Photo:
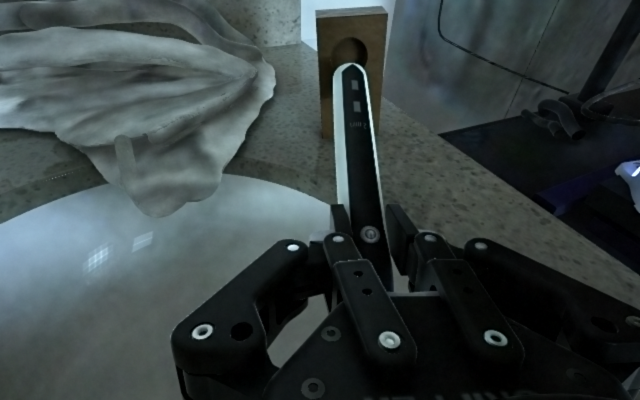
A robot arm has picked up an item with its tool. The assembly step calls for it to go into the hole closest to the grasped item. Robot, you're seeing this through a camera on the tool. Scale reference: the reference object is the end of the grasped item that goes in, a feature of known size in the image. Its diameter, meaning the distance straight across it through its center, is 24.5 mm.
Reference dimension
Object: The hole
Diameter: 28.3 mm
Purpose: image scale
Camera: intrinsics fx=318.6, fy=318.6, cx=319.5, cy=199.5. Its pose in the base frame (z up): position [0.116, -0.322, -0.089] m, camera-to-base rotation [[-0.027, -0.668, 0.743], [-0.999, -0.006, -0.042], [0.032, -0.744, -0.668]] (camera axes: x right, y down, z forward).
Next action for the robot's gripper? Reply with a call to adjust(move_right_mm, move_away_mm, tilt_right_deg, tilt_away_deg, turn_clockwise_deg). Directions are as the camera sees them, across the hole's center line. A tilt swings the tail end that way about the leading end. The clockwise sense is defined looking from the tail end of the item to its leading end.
adjust(3.2, -5.3, 6, -20, 0)

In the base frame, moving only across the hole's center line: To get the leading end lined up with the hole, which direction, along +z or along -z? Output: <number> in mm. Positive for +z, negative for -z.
6.0

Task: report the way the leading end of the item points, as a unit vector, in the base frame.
[0.94, 0.01, 0.35]

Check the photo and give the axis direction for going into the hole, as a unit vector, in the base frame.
[1.00, 0.00, 0.00]

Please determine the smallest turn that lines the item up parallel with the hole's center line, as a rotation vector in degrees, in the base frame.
[0, 20, -1]
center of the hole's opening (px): x=349, y=57
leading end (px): x=349, y=75
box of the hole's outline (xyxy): [330, 37, 367, 77]
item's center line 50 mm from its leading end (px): x=354, y=131
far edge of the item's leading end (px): x=353, y=87
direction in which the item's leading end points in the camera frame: [-0.03, -0.89, 0.46]
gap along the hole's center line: 19.2 mm
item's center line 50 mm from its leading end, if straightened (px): x=357, y=107
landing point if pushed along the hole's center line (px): x=346, y=66
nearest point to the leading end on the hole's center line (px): x=351, y=67
